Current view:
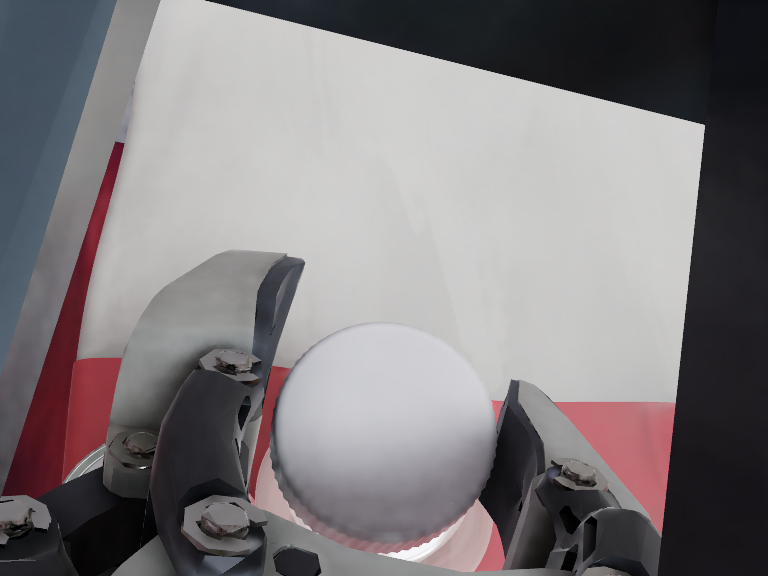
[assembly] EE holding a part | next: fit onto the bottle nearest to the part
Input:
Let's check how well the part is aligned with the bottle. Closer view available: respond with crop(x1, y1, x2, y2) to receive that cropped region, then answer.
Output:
crop(200, 166, 610, 576)
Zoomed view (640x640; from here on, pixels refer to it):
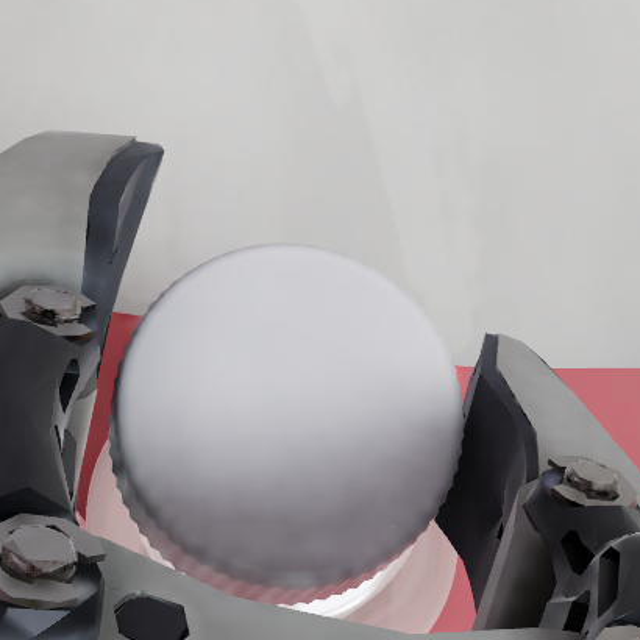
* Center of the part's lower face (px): [278, 430]
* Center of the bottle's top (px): [280, 468]
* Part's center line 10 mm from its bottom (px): [289, 411]
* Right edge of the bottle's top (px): [426, 468]
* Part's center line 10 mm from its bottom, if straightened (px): [280, 414]
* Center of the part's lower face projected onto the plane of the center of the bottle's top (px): [274, 467]
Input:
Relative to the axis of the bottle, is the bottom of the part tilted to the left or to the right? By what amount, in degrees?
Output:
Left, 6°
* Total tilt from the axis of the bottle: 6°
